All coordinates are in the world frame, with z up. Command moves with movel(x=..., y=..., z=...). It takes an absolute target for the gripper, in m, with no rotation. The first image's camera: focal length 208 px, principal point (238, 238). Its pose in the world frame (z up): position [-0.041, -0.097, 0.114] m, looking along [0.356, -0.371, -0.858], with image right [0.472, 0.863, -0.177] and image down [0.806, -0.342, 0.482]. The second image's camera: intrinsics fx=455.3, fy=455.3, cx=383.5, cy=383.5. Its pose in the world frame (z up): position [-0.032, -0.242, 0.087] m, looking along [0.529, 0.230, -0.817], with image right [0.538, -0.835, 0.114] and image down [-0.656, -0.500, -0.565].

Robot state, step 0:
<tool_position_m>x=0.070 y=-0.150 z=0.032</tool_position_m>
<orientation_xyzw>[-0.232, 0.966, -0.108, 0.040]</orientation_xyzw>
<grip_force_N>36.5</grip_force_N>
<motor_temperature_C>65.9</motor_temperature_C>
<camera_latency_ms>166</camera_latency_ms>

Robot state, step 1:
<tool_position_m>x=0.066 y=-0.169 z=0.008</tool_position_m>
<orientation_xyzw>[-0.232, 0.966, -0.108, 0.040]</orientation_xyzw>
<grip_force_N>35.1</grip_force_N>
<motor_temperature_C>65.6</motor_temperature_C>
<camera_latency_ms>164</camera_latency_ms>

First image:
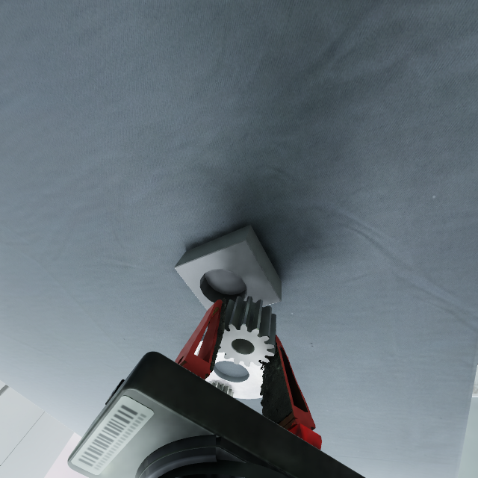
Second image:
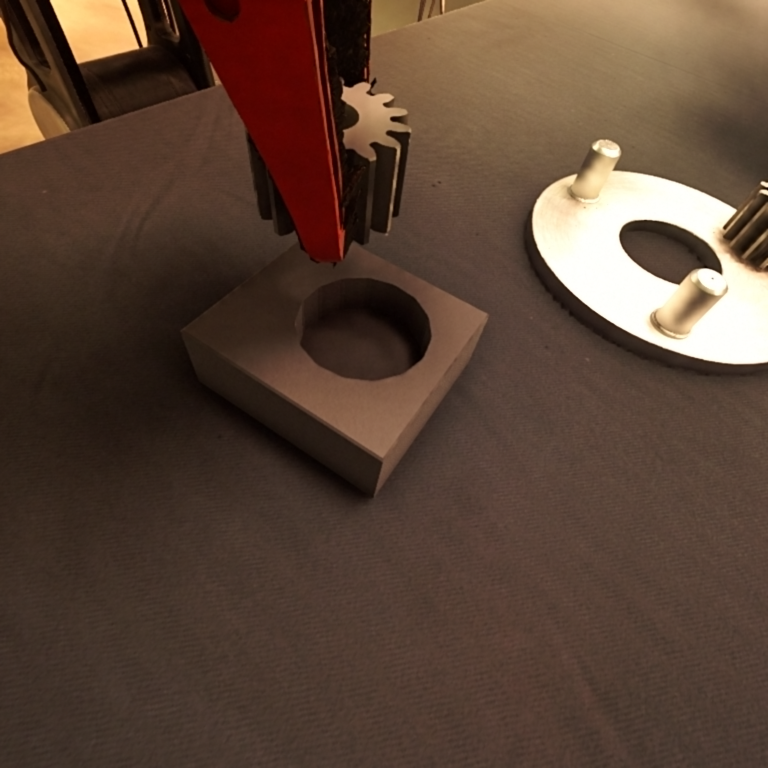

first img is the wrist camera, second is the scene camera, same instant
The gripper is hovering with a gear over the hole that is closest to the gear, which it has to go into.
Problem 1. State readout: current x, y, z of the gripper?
x=0.066 y=-0.169 z=0.008
